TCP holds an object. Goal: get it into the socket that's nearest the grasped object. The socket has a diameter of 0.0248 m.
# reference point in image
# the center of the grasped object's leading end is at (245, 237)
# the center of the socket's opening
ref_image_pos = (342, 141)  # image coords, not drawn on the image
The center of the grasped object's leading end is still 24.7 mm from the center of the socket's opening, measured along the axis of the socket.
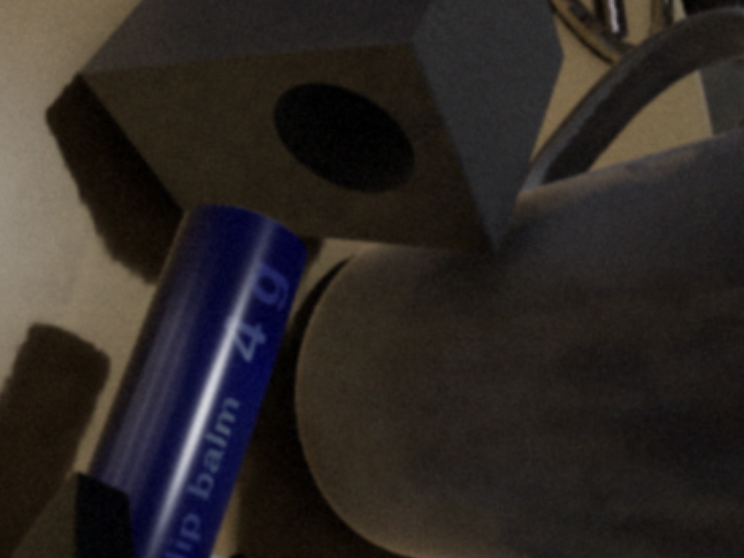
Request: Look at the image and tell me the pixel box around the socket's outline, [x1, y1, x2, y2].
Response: [273, 82, 414, 192]
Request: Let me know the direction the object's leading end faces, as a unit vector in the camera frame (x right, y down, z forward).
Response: [0.31, -0.86, 0.41]
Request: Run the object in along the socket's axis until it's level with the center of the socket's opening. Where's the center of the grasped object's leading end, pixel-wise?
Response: (315, 120)
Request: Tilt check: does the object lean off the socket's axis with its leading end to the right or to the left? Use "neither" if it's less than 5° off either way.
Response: left
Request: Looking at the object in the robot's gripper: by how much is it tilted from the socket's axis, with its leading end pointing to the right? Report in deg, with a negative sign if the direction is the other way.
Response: -11
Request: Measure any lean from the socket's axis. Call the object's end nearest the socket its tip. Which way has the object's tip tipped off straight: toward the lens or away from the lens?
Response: Toward the lens, by 2°.
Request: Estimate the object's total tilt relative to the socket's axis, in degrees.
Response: 11
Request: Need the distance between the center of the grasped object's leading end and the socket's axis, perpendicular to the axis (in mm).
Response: 5.5
